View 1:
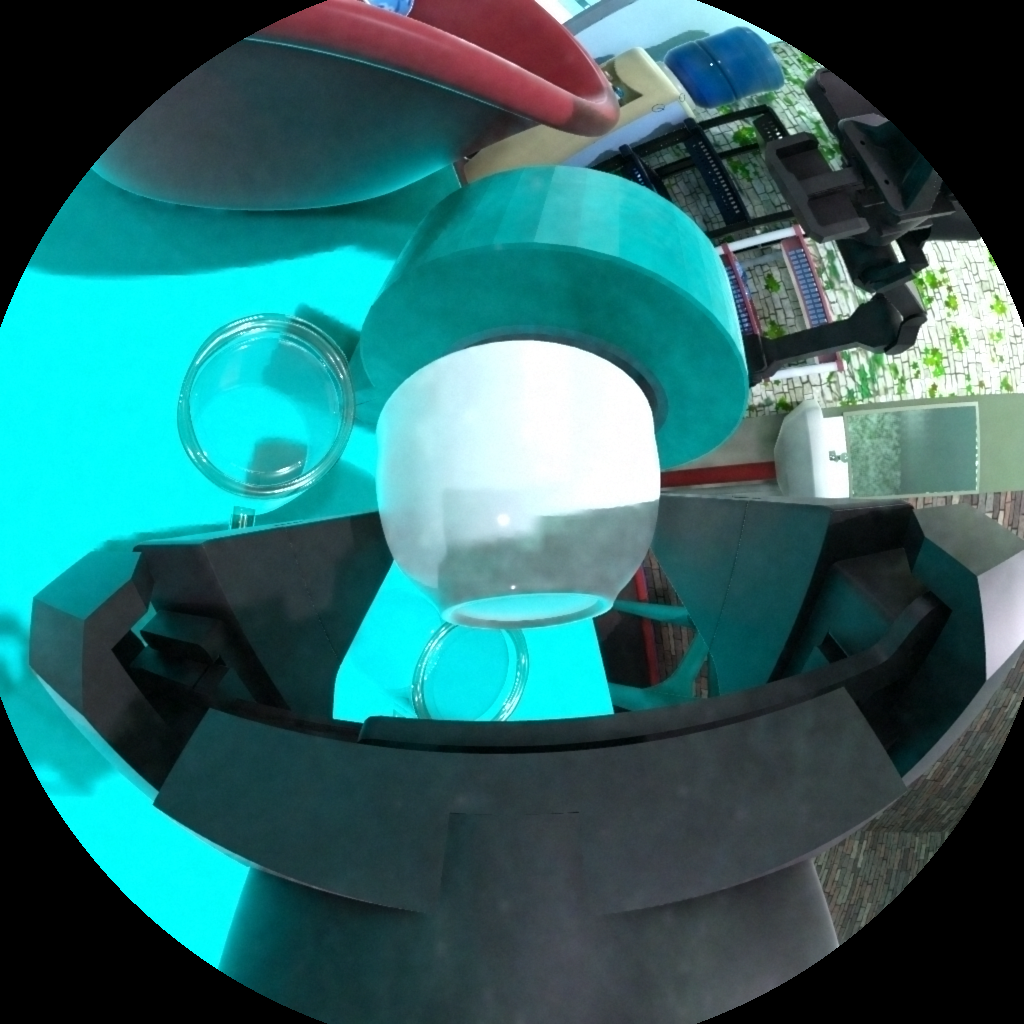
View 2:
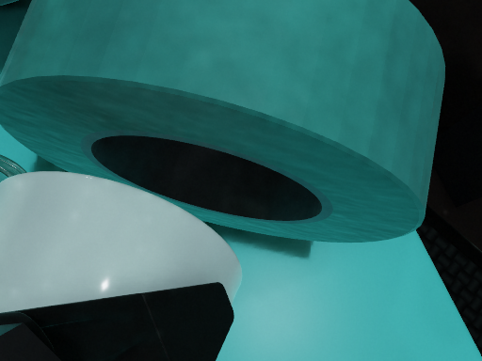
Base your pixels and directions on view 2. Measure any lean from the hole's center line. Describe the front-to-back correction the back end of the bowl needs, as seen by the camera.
Leaning away from the camera
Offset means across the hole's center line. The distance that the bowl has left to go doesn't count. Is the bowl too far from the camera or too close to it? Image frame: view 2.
Too close to the camera, by 9.1 mm.
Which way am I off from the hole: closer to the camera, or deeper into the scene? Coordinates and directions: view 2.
Closer to the camera.
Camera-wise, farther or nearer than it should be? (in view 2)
Nearer
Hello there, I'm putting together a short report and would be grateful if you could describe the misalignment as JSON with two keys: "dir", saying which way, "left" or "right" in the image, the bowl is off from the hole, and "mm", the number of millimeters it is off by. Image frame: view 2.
{"dir": "left", "mm": 22.8}
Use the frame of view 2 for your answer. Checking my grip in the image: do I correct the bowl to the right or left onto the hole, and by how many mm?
Right, 22.8 mm
